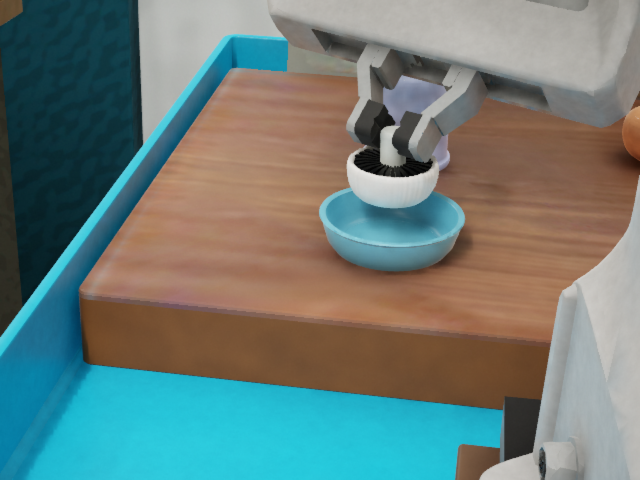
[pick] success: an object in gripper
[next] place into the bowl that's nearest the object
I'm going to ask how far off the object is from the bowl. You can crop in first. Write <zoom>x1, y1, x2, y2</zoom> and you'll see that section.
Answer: <zoom>250, 80, 490, 320</zoom>
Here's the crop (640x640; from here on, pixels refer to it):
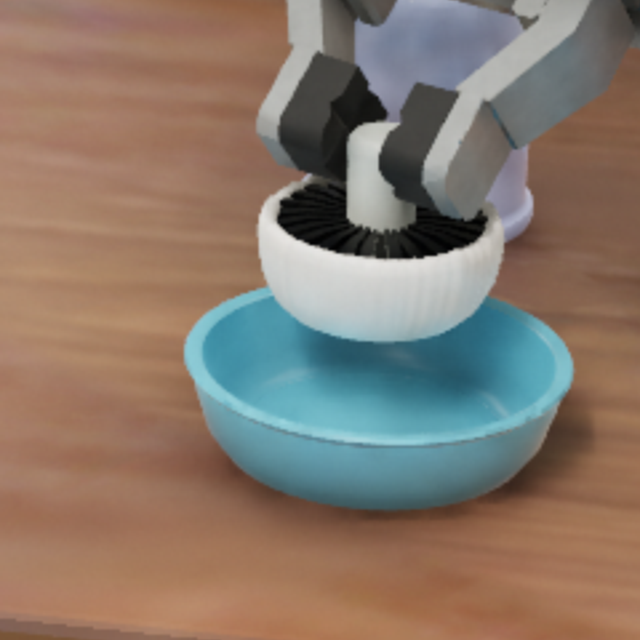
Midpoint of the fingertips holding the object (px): x=356, y=182
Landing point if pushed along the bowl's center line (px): x=374, y=333
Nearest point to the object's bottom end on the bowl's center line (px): x=380, y=327
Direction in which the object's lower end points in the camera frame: [-0.02, 0.90, 0.44]
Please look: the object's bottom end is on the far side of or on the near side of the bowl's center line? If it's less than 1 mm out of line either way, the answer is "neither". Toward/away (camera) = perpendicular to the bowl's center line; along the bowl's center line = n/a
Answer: Far side
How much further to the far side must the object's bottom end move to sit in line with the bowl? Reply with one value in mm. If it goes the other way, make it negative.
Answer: -9
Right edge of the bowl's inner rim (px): x=557, y=363
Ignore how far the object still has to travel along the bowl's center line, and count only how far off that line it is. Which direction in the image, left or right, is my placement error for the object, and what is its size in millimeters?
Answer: Left, 1 mm
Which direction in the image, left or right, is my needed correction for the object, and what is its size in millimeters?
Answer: Right, 1 mm
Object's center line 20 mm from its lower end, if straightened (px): x=381, y=209
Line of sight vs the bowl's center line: 65°
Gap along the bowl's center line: 5 mm
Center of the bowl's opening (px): x=378, y=353
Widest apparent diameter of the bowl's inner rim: 357 px
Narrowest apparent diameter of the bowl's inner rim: 149 px
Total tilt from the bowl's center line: 0°
